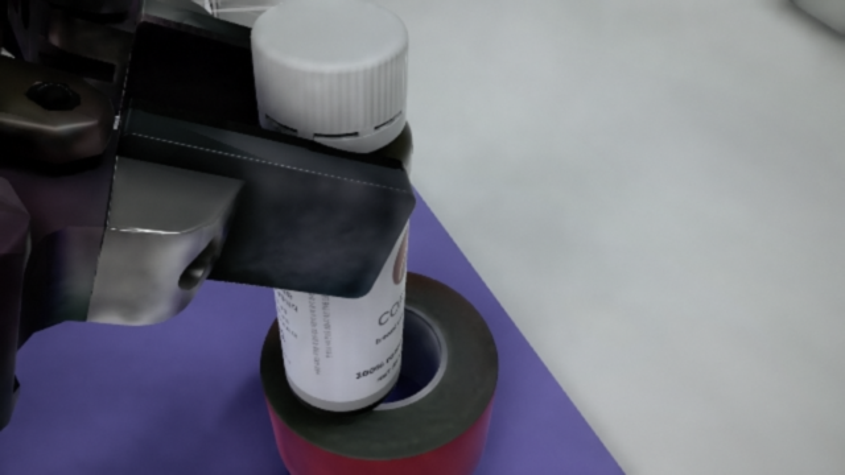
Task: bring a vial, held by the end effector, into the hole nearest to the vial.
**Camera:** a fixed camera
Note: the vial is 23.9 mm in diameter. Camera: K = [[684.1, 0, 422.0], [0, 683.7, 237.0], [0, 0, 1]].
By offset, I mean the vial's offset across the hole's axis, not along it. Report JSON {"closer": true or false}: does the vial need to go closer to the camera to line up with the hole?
{"closer": false}
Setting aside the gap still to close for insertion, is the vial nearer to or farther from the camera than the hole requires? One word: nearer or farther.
nearer
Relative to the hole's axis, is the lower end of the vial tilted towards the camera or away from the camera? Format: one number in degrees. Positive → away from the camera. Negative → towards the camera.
+1.0
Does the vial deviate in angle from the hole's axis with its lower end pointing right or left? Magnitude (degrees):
Left, 1.0°
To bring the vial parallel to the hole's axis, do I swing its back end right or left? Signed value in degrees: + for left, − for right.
+1.0
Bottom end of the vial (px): [343, 371]
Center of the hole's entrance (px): [379, 350]
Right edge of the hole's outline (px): [440, 347]
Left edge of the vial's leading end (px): [287, 374]
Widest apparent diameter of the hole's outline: 122 px
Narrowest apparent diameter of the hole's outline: 98 px
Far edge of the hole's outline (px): [376, 304]
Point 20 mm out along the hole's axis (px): [378, 288]
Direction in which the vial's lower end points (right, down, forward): [-0.06, 0.72, 0.69]
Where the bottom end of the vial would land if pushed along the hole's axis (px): [343, 373]
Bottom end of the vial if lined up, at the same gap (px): [379, 349]
